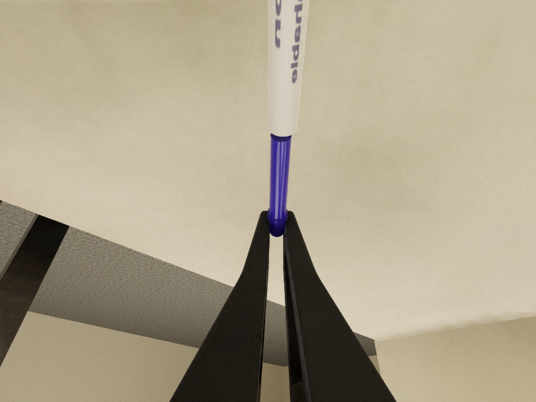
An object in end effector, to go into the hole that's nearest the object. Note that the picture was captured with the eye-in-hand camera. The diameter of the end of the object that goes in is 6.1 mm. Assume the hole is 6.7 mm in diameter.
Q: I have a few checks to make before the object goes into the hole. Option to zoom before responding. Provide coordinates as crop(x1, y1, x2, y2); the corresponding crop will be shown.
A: crop(210, 90, 330, 210)
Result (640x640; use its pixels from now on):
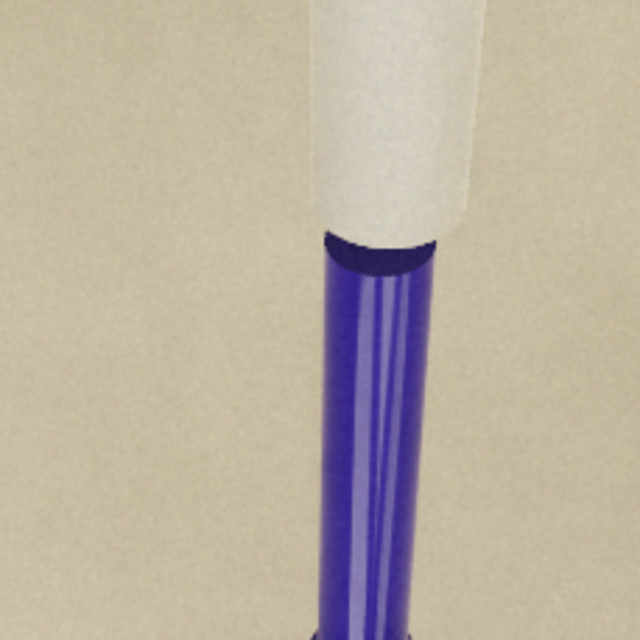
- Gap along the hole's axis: 2 mm
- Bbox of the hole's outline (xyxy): [323, 157, 453, 240]
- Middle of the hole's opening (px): [388, 197]
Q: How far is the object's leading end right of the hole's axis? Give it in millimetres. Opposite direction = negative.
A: 0
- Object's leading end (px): [380, 240]
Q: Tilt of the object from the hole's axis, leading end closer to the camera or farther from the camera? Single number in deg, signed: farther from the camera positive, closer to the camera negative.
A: 1
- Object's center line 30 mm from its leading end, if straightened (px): [365, 587]
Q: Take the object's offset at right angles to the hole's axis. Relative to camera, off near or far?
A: Near
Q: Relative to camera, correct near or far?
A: Far
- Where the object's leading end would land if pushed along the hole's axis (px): [381, 205]
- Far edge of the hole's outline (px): [390, 157]
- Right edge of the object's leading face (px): [436, 242]
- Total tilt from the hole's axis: 2°
